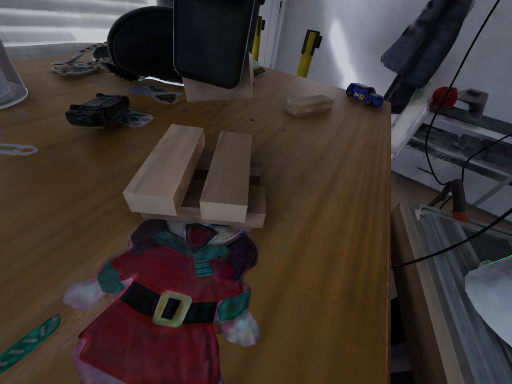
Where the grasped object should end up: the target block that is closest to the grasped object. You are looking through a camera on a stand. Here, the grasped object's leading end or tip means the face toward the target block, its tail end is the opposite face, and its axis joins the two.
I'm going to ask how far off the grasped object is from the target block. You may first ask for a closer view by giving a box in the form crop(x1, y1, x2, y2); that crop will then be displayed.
crop(30, 20, 310, 300)
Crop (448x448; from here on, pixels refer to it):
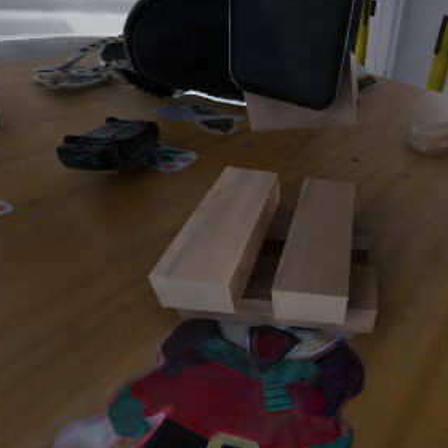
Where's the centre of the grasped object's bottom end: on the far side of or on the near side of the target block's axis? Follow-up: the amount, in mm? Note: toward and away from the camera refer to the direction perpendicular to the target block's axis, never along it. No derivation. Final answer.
9.6 mm to the far side
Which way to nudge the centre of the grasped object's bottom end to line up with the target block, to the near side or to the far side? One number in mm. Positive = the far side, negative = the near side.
-9.6
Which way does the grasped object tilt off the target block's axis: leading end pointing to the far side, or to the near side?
Near side
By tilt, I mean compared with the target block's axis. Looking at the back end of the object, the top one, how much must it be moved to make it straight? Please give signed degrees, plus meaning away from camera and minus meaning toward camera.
-11°
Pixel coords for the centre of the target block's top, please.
[322, 224]
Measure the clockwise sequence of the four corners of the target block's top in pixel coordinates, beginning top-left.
[304, 176], [356, 182], [349, 298], [269, 290]
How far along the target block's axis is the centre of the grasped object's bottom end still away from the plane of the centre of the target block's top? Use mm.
40.1 mm
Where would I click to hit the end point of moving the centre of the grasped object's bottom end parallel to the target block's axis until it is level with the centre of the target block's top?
[316, 211]
